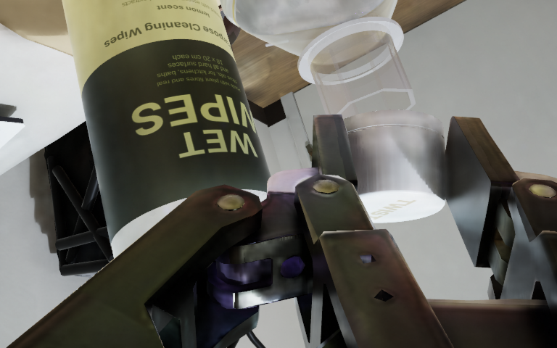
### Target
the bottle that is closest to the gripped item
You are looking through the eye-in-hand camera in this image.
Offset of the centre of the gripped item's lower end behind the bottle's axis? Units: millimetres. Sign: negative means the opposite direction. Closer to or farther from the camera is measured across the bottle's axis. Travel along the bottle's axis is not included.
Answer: -4.8

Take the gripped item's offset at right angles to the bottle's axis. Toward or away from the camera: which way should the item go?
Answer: Away from the camera

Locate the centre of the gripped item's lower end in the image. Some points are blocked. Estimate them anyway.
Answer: (383, 133)

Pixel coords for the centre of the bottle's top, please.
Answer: (373, 112)

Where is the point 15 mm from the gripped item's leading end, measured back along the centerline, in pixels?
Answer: (387, 185)

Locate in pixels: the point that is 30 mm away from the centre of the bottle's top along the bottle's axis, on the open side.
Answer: (409, 207)

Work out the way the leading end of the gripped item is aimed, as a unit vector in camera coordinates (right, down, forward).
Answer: [-0.01, -0.94, 0.33]

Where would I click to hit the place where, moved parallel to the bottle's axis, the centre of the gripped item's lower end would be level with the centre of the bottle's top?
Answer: (373, 105)
